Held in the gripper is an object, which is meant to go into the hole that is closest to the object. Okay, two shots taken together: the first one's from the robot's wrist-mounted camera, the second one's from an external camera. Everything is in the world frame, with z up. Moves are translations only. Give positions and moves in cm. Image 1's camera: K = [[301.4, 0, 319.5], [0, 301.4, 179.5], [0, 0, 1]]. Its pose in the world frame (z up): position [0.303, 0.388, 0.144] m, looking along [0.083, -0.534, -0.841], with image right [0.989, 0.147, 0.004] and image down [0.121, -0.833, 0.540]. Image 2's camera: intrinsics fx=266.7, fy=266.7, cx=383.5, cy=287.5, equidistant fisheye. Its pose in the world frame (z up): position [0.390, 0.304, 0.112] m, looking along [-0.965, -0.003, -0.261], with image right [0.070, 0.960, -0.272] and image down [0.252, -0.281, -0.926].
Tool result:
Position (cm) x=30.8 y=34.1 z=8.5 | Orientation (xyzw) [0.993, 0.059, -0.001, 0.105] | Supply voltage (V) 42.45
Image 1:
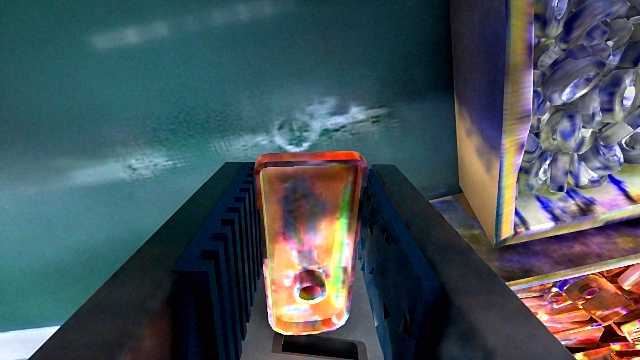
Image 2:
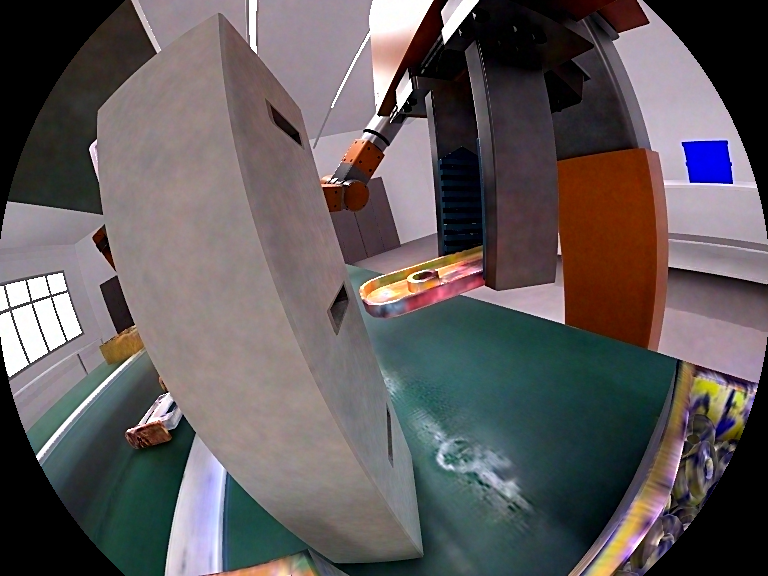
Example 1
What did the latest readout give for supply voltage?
42.45 V
